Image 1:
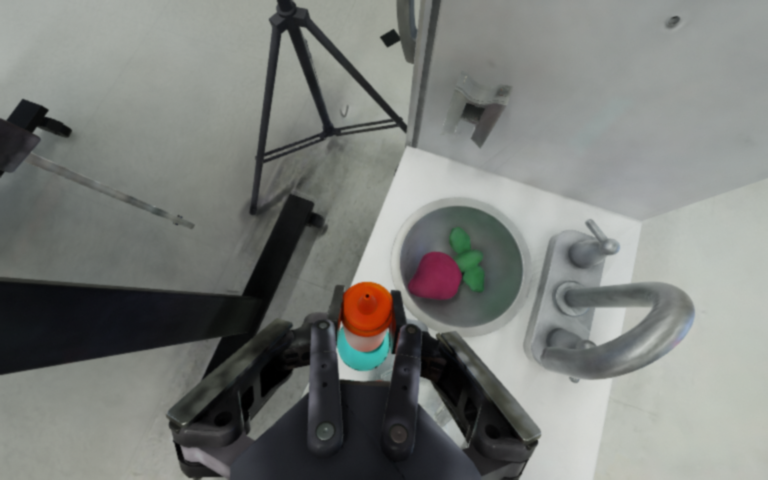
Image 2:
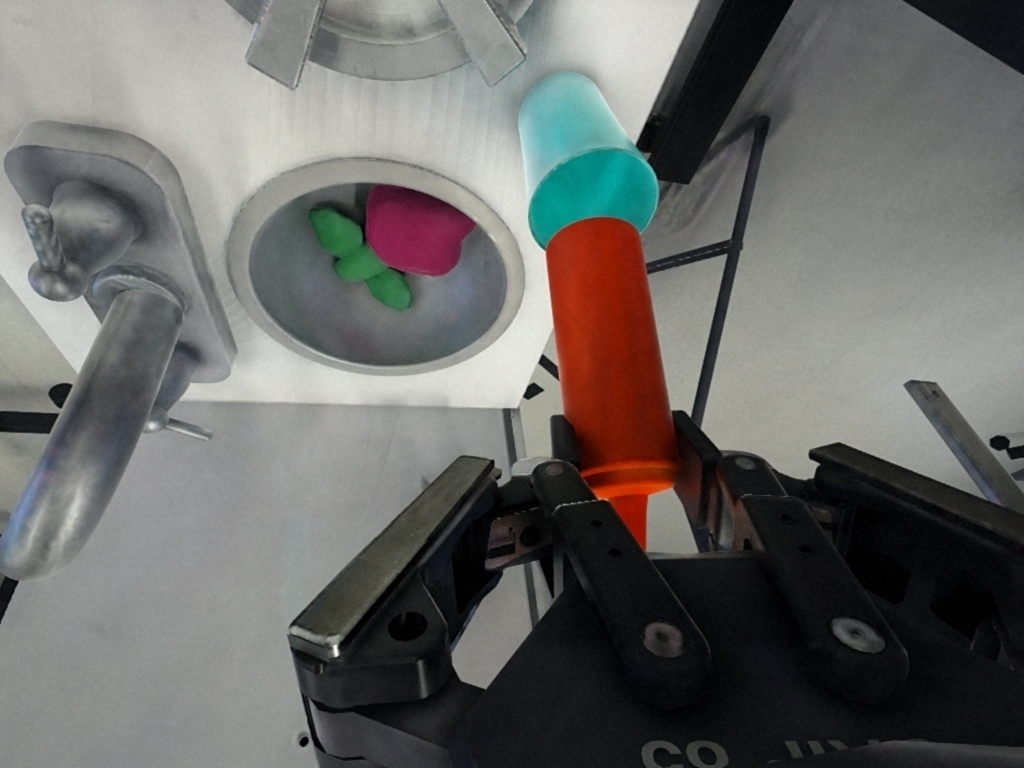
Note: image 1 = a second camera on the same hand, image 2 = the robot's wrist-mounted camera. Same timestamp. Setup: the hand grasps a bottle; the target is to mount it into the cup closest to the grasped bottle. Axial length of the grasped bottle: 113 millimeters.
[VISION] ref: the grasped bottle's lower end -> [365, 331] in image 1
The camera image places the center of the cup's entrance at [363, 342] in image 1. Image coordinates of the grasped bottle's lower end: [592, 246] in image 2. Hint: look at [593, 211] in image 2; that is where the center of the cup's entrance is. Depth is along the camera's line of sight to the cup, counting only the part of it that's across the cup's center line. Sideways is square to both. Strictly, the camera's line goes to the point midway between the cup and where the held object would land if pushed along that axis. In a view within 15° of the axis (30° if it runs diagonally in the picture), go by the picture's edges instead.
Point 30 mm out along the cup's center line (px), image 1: [360, 346]
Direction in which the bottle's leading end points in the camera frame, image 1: [-0.07, 0.45, 0.89]
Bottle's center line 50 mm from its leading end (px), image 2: [609, 368]
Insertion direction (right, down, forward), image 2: [-0.12, -0.81, 0.57]
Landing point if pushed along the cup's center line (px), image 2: [588, 234]
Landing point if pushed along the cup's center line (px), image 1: [365, 330]
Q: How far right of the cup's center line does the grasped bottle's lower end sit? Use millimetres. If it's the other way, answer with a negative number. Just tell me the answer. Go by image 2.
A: -4.4
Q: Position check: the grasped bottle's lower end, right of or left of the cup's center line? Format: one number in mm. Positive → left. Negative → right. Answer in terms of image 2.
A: 4.4
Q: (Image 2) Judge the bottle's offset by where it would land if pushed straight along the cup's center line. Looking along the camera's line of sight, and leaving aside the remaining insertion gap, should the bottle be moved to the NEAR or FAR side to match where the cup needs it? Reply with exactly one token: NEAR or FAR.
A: NEAR
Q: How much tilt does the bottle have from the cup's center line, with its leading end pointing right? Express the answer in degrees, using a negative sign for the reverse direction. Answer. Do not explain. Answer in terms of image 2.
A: 8.4
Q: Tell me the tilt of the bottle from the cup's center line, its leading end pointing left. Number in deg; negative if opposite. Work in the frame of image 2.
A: -8.4
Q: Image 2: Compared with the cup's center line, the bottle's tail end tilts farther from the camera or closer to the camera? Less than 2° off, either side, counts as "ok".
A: Farther
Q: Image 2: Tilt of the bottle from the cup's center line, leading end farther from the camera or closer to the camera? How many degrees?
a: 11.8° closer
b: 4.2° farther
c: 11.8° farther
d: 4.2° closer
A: a
